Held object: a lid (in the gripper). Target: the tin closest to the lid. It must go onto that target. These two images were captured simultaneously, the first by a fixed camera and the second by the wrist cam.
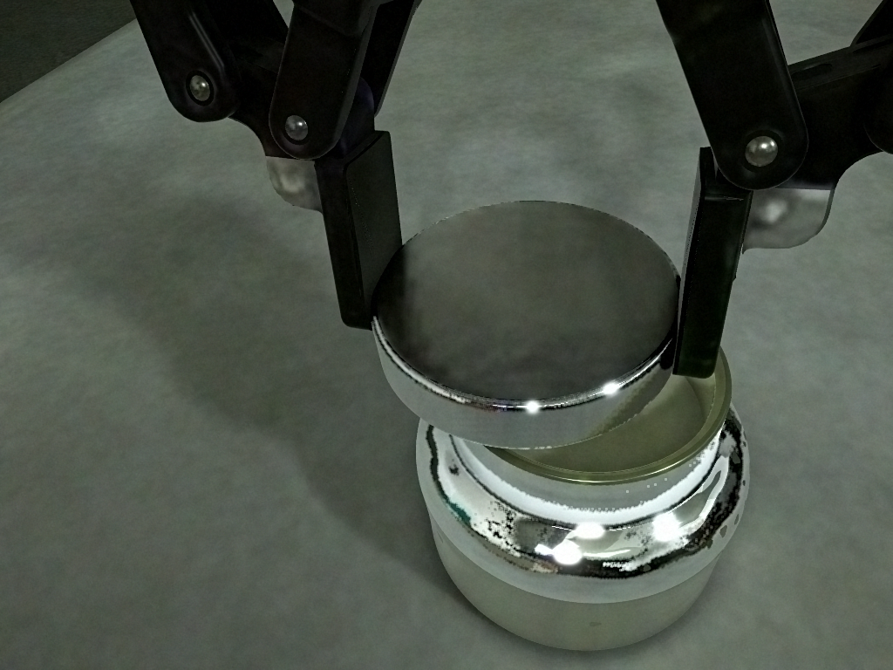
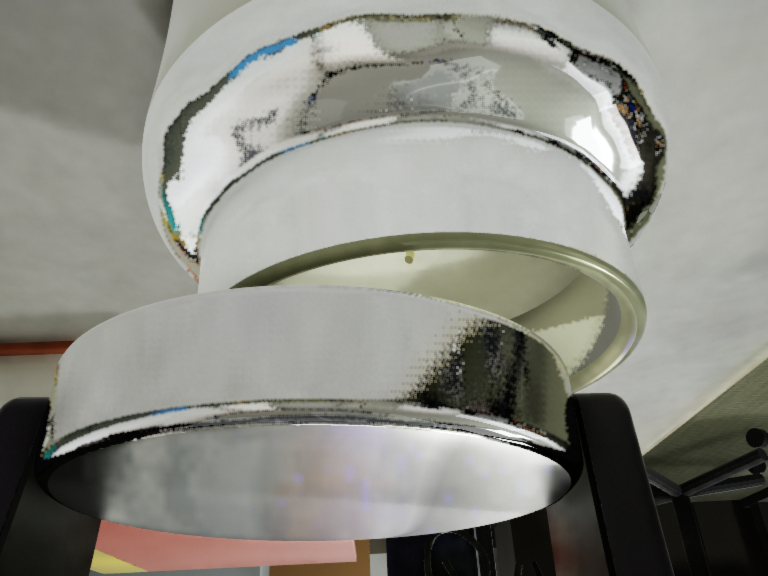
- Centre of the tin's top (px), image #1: (583, 361)
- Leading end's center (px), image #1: (524, 328)
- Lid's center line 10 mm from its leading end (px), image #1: (523, 294)
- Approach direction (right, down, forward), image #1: [0.08, 0.71, 0.70]
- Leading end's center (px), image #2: (320, 404)
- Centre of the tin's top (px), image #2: (418, 363)
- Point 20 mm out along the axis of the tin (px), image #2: (430, 512)
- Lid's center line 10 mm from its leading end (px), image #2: (318, 481)
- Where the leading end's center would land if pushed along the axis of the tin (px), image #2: (320, 363)
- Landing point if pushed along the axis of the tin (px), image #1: (524, 347)

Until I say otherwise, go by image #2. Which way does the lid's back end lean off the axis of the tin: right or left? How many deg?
1° left

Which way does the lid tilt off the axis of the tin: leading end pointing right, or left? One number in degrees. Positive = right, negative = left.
1

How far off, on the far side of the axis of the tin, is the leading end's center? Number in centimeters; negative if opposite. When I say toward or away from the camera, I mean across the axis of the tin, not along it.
-0.13

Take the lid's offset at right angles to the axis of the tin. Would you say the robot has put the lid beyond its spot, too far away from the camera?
No

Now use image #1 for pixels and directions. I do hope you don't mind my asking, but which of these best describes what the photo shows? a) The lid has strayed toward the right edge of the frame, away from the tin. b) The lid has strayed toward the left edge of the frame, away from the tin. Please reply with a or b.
b

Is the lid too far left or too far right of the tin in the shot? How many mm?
Left, 13.1 mm
